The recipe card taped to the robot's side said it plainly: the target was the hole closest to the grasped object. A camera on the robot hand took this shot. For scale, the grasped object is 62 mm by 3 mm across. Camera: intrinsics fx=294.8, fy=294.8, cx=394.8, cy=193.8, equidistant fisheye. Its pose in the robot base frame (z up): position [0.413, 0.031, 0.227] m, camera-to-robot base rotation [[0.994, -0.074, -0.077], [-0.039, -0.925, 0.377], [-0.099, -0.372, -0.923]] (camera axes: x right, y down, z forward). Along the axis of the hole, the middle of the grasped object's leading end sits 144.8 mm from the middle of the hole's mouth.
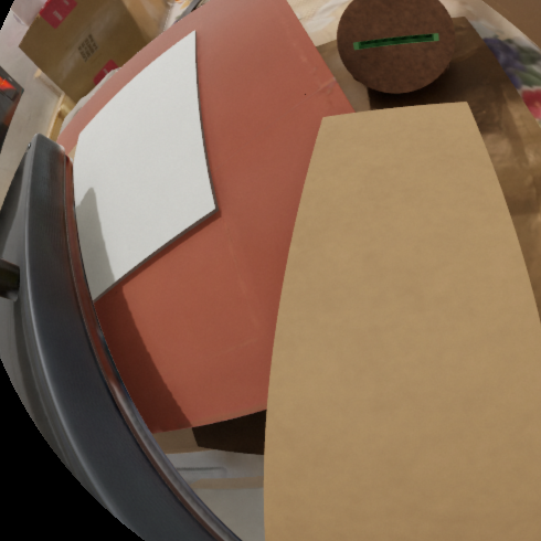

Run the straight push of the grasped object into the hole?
No. Swing the grasped object's tail end 4 degrees up in the image, pivoting on its leading end. Move the grasped object 4.8 mm down in the image. Then slide it straight in.

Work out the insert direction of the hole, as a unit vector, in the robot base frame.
[0.00, 0.91, -0.41]

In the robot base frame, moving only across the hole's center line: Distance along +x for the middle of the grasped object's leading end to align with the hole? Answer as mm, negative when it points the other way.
-0.4

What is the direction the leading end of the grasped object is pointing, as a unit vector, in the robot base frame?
[-0.02, 0.94, -0.34]
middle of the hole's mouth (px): (395, 40)
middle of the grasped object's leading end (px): (394, 110)
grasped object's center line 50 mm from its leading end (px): (398, 200)
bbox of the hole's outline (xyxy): [357, 34, 434, 48]
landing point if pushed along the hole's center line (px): (395, 35)
